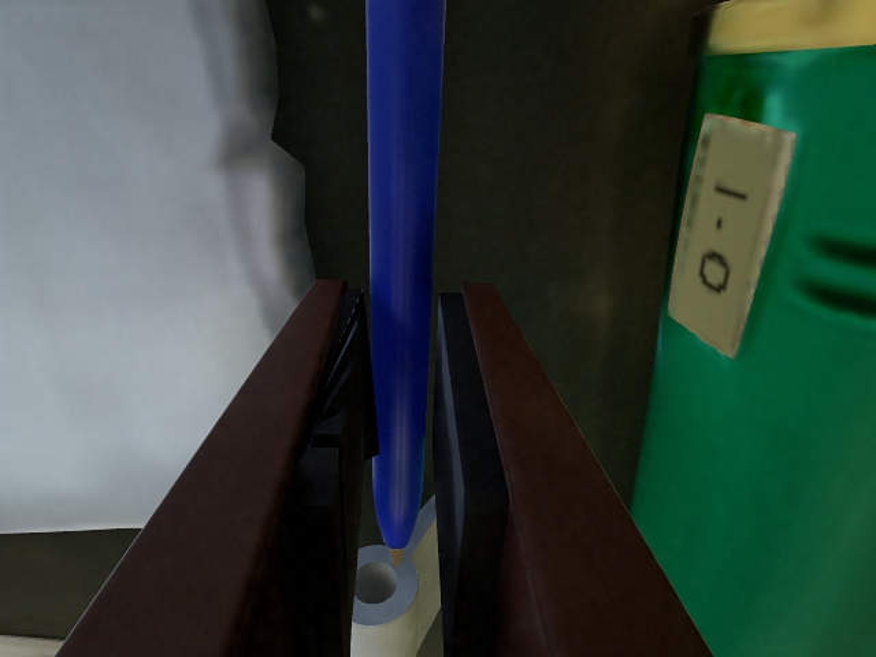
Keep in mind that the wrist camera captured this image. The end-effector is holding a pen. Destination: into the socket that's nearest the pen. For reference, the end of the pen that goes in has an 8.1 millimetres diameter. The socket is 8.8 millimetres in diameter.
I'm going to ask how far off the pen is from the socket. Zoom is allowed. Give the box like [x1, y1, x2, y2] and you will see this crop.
[310, 467, 500, 657]
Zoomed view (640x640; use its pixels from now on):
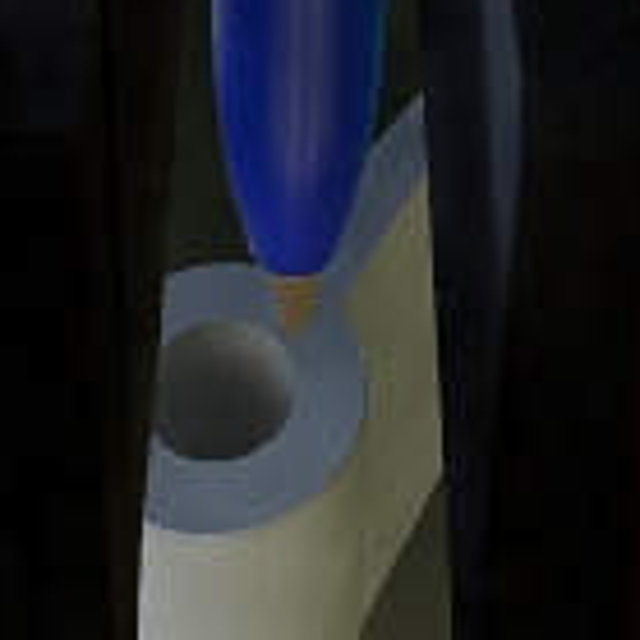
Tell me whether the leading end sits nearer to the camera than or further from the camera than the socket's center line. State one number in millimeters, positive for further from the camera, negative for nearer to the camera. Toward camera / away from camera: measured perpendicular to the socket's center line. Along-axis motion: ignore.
-1.8
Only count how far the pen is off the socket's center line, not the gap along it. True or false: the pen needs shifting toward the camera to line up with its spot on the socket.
False
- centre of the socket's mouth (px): [219, 388]
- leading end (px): [293, 339]
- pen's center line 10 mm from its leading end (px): [295, 213]
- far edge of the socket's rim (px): [220, 319]
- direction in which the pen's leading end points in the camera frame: [-0.05, 0.89, 0.46]
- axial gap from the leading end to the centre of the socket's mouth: 6.2 mm
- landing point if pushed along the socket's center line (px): [293, 412]
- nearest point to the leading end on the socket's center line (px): [217, 315]
